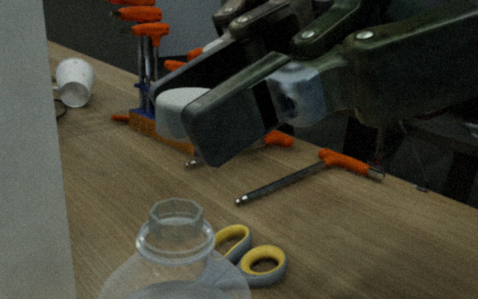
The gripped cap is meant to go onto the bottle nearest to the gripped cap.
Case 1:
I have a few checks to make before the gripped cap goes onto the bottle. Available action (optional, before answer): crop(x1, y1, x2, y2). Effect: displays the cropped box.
crop(90, 79, 310, 299)
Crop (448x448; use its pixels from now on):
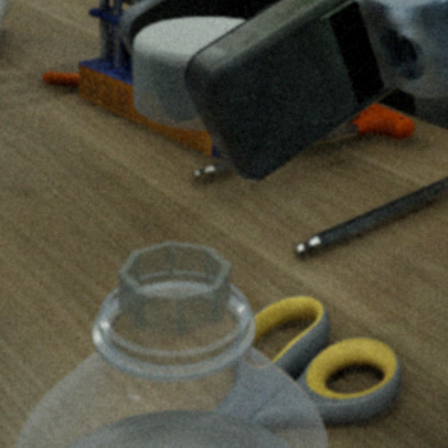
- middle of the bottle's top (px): (175, 268)
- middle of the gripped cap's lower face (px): (211, 101)
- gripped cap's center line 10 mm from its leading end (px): (212, 43)
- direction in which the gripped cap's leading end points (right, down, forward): [-0.06, 0.92, 0.40]
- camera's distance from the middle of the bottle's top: 15.4 cm
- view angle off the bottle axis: 59°
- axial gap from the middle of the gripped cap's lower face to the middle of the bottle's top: 32.6 mm
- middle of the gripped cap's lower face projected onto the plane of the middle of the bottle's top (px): (207, 270)
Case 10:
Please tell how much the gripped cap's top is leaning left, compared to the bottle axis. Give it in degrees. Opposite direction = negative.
0
